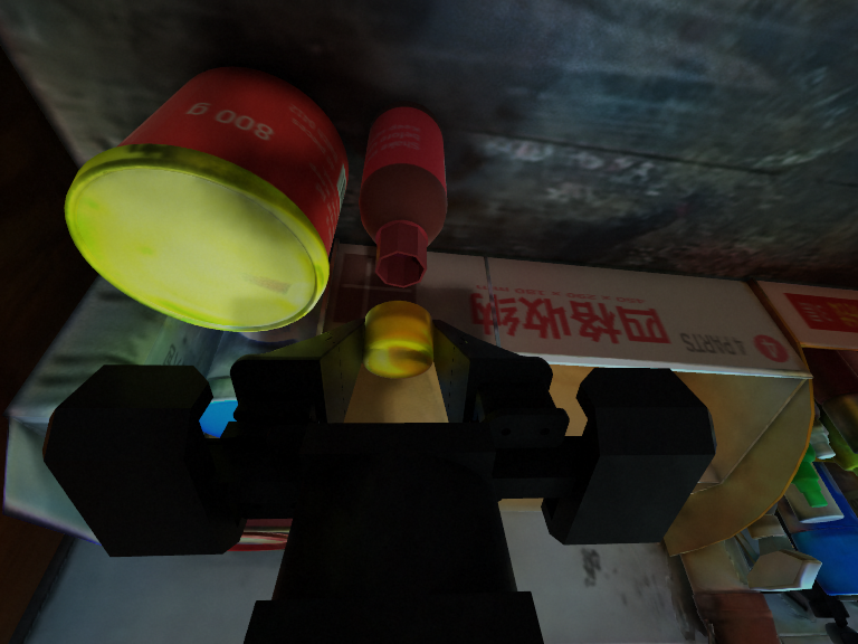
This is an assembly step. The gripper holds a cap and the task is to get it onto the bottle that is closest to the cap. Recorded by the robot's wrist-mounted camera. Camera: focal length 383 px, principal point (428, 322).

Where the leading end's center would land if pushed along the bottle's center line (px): (400, 276)
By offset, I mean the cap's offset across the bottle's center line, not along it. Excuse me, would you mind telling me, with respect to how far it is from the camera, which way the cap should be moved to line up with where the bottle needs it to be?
Nearer the camera
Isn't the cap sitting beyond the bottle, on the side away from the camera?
Yes
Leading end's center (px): (399, 319)
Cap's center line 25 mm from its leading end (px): (397, 361)
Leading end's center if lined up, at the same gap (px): (398, 313)
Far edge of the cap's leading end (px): (398, 337)
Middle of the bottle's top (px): (400, 270)
